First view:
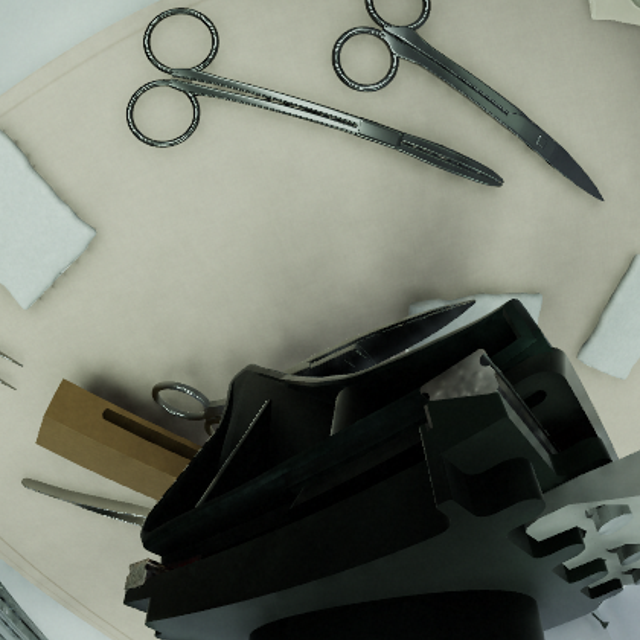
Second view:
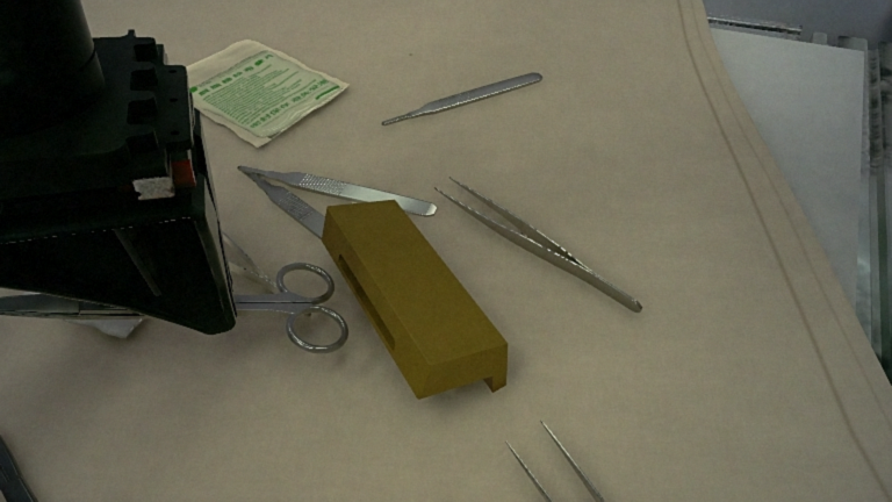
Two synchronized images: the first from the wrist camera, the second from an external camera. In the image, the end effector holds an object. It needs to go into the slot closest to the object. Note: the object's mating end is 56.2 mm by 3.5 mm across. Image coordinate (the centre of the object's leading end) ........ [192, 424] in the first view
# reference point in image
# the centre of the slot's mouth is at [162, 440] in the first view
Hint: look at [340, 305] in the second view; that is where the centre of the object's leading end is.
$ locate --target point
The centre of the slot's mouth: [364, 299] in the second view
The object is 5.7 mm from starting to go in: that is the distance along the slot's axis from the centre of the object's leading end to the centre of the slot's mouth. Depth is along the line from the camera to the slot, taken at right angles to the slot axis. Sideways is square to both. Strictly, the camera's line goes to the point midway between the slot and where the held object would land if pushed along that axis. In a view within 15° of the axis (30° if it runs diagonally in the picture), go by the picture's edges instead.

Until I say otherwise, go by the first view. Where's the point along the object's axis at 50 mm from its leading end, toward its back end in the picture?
[261, 396]
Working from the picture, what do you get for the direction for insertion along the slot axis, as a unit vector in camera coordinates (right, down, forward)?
[-0.51, 0.50, 0.69]
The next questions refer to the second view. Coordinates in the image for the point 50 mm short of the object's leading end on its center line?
[224, 305]
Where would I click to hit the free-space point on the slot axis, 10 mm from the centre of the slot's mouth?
[344, 303]
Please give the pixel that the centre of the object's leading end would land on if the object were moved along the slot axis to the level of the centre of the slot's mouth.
[351, 302]
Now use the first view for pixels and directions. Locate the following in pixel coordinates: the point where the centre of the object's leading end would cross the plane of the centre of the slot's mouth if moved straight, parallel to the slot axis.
[187, 428]
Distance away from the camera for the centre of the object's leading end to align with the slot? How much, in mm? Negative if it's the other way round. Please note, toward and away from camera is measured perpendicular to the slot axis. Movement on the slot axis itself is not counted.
-14.3
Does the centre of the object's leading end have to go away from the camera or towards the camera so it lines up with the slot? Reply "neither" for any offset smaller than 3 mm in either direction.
towards
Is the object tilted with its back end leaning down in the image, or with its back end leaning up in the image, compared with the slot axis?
down
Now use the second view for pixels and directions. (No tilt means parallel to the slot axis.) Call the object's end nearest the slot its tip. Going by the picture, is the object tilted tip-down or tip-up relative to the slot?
tip-down
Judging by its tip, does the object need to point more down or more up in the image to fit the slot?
up
